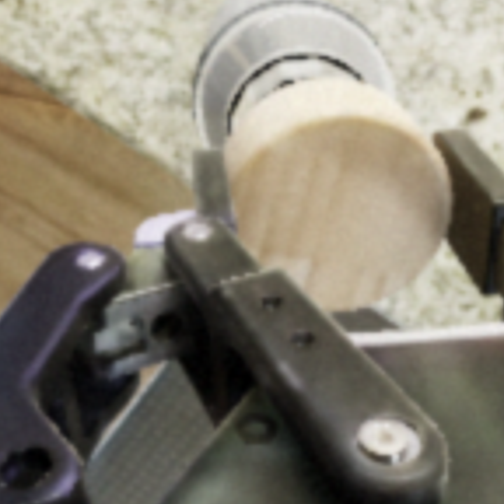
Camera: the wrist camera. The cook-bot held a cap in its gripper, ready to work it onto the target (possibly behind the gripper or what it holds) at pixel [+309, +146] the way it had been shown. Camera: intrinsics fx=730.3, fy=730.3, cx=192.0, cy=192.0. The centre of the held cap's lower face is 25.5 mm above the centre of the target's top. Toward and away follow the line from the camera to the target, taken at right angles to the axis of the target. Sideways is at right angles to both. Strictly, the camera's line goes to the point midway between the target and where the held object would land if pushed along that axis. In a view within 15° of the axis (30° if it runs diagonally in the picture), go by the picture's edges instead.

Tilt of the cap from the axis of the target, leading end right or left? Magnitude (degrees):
left, 1°
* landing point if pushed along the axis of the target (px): [309, 148]
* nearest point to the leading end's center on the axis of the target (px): [320, 173]
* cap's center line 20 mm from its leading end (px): [336, 213]
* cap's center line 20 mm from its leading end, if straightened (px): [330, 202]
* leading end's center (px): [319, 175]
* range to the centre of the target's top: 20.4 cm
